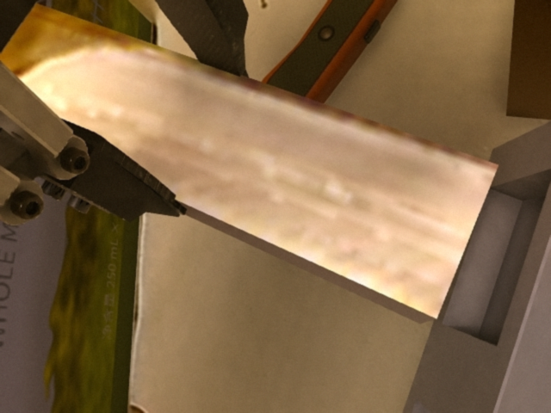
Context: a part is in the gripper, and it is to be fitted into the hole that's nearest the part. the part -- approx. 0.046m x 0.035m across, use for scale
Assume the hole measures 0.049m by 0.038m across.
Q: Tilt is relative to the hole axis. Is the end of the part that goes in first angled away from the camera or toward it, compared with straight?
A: toward
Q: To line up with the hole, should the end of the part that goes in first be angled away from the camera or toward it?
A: away
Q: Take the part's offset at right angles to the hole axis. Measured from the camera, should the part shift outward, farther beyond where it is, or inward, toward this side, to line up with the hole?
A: Inward
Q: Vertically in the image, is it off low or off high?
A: Low
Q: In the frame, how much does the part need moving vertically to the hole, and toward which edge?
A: 2.9 mm, toward the top edge
